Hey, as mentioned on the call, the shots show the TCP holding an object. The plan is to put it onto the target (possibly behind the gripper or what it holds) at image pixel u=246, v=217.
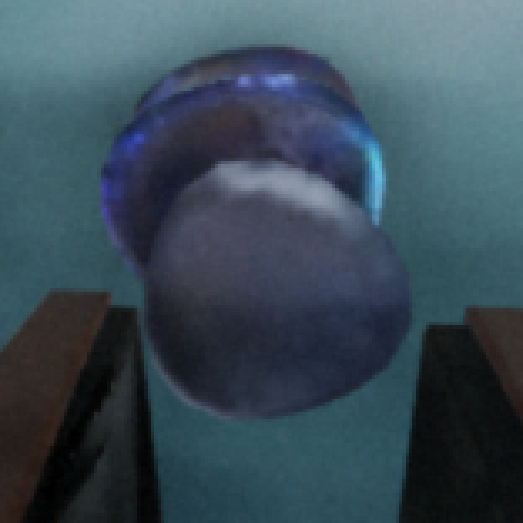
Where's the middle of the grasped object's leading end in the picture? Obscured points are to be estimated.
(271, 297)
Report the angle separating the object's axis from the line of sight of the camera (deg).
17
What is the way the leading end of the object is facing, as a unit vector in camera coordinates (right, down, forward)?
[-0.02, -0.37, 0.93]
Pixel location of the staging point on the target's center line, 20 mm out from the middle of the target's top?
(242, 310)
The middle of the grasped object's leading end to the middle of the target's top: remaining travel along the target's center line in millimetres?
8.2 mm
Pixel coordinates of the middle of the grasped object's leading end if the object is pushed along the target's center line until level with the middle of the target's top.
(270, 261)
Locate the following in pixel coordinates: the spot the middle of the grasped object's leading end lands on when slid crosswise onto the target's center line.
(244, 249)
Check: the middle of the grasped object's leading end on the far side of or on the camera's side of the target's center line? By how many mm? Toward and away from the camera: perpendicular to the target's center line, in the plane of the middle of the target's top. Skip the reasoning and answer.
3.7 mm to the far side
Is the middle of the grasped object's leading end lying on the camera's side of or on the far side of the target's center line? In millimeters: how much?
3.7 mm to the far side
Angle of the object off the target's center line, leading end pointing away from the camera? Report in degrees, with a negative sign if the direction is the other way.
4
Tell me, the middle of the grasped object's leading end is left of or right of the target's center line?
Right
